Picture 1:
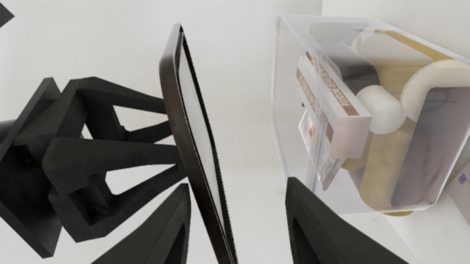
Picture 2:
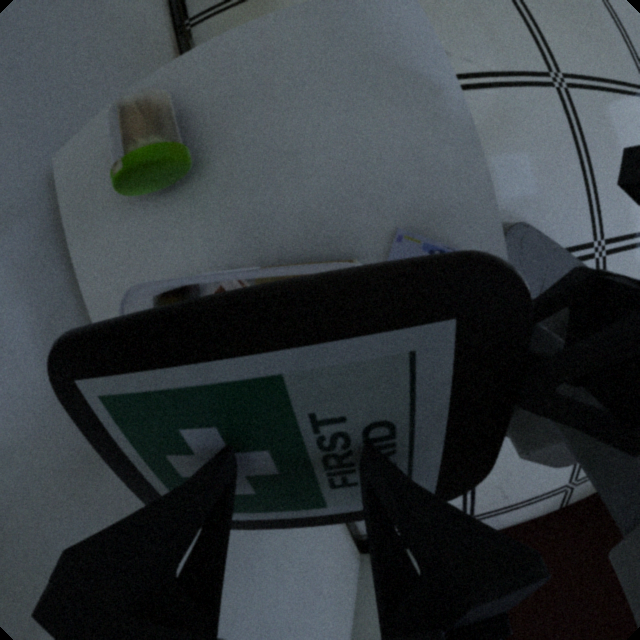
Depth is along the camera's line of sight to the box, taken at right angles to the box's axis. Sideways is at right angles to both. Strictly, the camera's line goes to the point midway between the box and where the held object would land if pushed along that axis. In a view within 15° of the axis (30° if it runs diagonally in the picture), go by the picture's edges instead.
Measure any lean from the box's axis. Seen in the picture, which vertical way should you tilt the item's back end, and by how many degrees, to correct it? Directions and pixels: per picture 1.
Up, 13°

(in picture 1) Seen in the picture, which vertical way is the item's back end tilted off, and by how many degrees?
Down, 13°

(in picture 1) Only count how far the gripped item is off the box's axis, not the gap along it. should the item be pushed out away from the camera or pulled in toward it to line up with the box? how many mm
pushed out away from the camera, 41.4 mm

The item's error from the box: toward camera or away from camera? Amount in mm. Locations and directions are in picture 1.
Toward camera, 41.4 mm.

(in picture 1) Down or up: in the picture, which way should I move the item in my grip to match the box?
up

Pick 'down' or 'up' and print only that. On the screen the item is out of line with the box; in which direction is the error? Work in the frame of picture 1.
down

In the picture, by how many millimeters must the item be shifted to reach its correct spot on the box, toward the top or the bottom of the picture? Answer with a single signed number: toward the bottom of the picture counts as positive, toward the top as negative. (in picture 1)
-18.4 mm

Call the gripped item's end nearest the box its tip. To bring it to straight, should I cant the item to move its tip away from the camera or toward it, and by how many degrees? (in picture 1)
Tip toward the camera, 4°

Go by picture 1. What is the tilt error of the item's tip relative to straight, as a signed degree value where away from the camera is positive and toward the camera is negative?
+4°

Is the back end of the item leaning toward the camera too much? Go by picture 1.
Yes
